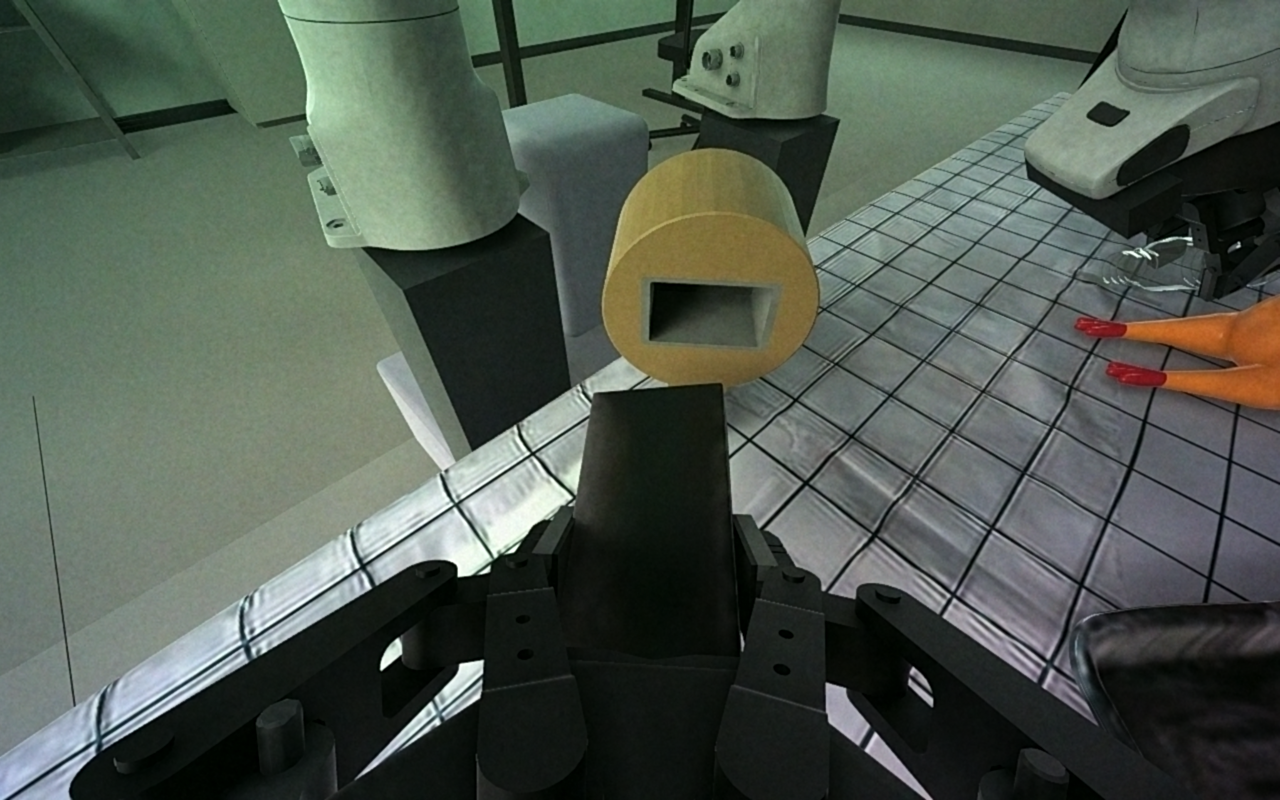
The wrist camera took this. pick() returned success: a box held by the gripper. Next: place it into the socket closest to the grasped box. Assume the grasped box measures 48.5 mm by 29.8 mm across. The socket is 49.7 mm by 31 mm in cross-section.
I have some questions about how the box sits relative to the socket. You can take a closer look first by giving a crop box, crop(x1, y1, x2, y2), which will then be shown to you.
crop(310, 140, 930, 760)
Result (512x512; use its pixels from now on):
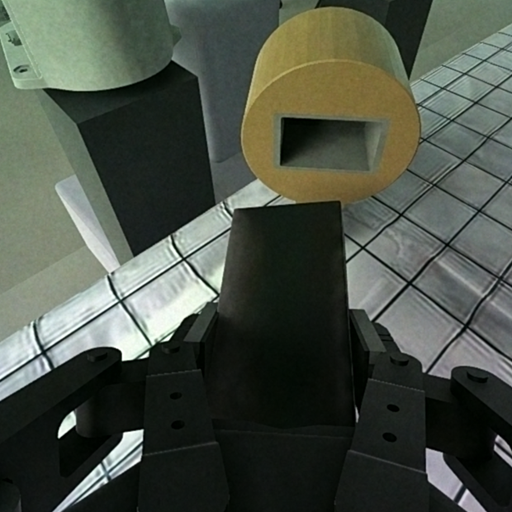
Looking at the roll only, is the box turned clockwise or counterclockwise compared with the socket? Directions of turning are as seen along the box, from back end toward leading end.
counterclockwise
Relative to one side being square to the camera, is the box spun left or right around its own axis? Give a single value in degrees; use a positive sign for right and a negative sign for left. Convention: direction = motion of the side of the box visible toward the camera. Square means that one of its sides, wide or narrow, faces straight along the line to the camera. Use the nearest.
-10
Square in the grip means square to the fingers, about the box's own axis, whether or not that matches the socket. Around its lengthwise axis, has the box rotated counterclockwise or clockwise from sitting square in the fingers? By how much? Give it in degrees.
counterclockwise, 11 degrees
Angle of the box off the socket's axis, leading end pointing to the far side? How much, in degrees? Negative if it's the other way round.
-1
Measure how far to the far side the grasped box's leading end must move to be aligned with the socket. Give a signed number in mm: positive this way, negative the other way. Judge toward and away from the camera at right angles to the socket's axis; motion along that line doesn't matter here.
-13.7
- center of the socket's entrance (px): (328, 145)
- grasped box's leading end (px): (291, 224)
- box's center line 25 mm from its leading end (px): (289, 269)
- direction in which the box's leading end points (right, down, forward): [0.06, -0.74, 0.67]
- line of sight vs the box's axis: 50 degrees
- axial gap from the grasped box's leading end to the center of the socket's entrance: 42.2 mm
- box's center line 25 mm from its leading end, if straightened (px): (288, 268)
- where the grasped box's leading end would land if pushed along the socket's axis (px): (294, 166)
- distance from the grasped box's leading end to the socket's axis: 22.5 mm
